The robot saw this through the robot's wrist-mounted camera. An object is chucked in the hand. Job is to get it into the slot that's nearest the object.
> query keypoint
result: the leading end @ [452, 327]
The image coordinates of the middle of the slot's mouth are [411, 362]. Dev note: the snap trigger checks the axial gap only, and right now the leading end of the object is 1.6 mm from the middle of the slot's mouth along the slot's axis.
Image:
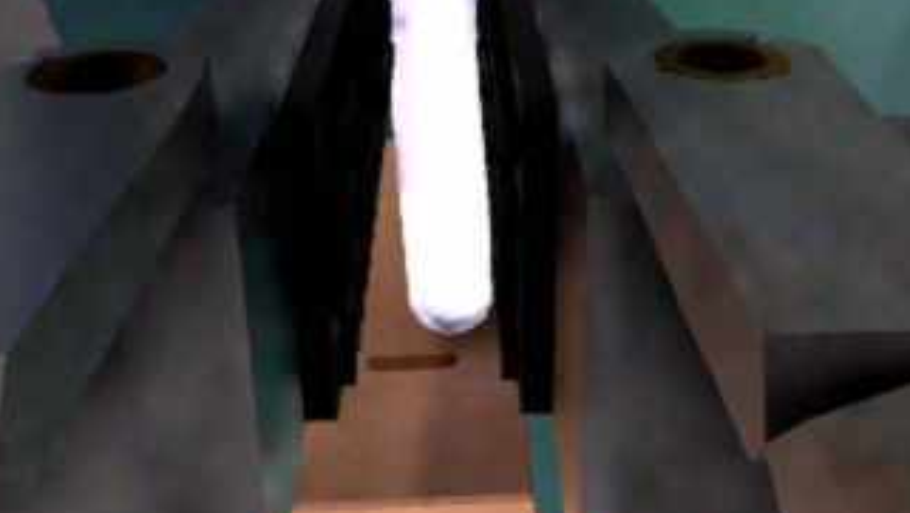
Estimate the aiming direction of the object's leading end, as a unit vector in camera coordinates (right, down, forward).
[0.04, 0.84, 0.54]
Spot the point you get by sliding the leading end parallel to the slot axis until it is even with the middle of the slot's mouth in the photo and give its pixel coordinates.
[453, 338]
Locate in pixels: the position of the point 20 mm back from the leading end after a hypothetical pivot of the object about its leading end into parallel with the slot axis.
[444, 182]
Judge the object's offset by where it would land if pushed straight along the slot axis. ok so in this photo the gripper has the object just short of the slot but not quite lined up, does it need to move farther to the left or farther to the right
farther to the left
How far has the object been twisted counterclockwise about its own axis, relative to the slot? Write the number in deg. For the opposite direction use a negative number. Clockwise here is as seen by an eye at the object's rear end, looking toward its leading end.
+2
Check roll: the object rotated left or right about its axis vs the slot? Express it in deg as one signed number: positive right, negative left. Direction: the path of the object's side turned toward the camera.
+2
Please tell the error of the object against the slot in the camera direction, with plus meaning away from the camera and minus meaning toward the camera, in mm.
+5.7 mm
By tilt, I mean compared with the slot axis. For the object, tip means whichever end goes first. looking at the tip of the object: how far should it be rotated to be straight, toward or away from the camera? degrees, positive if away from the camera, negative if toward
-11°
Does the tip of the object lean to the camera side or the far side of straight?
It leans to the far side, by 11°.
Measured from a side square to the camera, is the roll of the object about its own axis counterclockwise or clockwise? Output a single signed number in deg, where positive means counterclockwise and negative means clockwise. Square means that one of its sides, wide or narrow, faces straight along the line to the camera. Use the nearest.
0
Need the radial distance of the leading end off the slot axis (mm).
7.9
